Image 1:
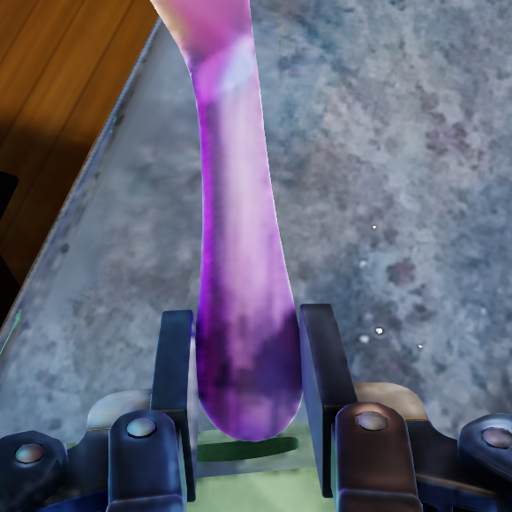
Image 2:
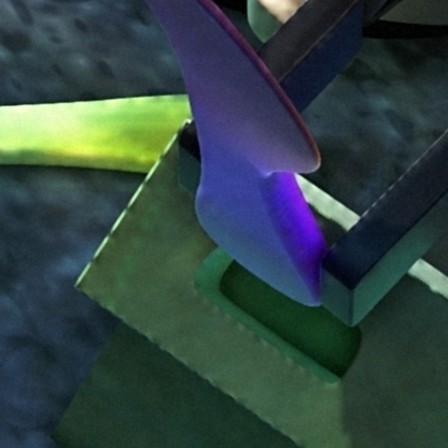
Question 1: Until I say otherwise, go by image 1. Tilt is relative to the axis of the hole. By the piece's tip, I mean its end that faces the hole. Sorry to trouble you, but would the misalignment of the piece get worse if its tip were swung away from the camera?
Yes
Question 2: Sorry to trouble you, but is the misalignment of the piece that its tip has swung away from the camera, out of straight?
Yes
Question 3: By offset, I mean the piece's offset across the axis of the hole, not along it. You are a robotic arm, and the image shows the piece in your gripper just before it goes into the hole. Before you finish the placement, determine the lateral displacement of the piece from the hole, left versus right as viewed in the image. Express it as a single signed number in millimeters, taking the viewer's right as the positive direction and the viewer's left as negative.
+5 mm
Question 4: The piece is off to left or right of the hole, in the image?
Right
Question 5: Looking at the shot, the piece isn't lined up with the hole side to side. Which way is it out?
Right
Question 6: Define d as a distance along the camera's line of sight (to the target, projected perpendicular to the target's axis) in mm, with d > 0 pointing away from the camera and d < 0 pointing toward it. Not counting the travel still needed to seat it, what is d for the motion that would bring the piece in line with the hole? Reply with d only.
5
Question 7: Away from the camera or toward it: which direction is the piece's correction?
Away from the camera.
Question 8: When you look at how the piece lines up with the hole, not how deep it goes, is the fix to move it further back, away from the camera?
Yes
